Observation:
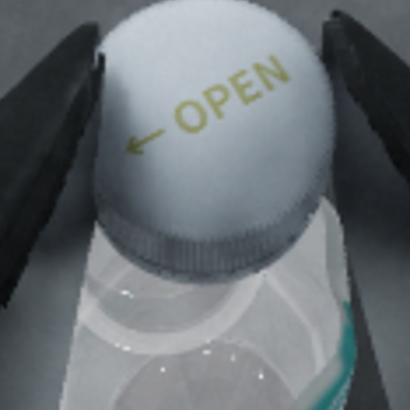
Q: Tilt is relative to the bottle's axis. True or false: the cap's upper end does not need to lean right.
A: true
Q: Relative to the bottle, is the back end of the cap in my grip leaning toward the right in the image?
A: Yes
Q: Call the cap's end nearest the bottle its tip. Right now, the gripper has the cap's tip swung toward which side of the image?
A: Left
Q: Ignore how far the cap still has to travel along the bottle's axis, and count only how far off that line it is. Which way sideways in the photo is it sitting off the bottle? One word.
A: right
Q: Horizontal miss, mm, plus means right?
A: 7 mm
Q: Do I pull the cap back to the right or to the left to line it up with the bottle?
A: left
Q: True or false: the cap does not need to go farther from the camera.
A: False
